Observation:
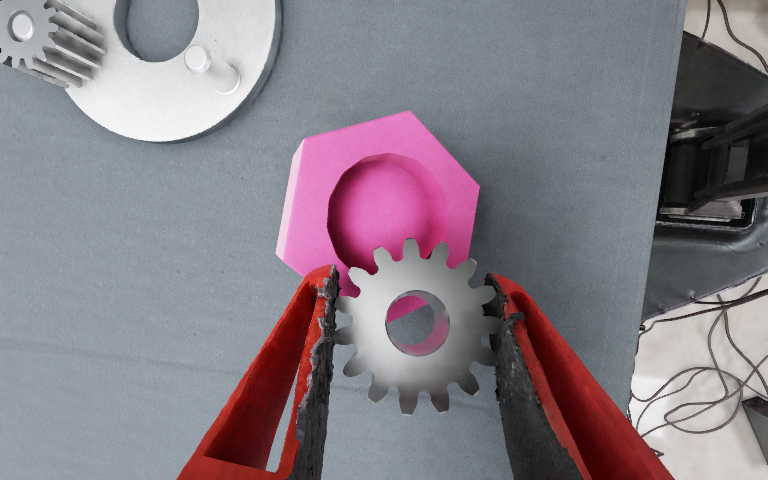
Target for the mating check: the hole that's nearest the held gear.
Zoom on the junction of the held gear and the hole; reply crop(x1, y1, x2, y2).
crop(90, 10, 560, 480)
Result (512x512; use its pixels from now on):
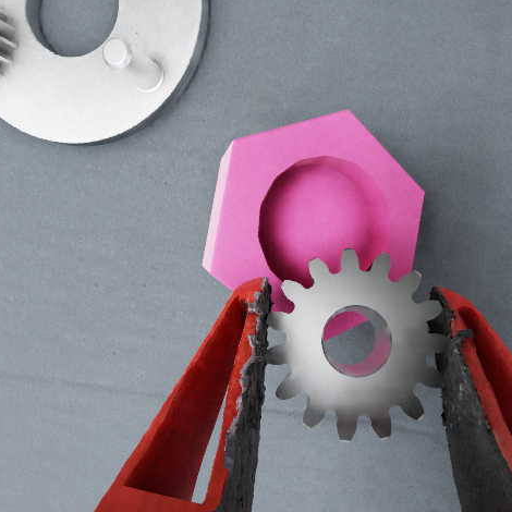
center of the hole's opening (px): [329, 228]
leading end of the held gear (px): [349, 337]
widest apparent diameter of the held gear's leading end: 151 px
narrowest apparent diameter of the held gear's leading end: 145 px
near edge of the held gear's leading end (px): [277, 322]
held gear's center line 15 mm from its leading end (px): [353, 339]
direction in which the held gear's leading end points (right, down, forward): [0.01, 0.20, 0.98]
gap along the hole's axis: 16.4 mm
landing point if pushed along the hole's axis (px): [327, 325]
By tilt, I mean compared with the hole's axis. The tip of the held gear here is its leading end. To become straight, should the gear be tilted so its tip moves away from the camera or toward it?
It should be tilted so its tip moves toward the camera.
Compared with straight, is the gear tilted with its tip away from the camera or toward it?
It's tilted with its tip away from the camera.
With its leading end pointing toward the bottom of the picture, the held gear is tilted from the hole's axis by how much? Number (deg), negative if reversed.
7
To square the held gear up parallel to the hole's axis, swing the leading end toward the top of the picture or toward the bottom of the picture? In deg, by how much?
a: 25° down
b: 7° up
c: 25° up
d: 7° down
b
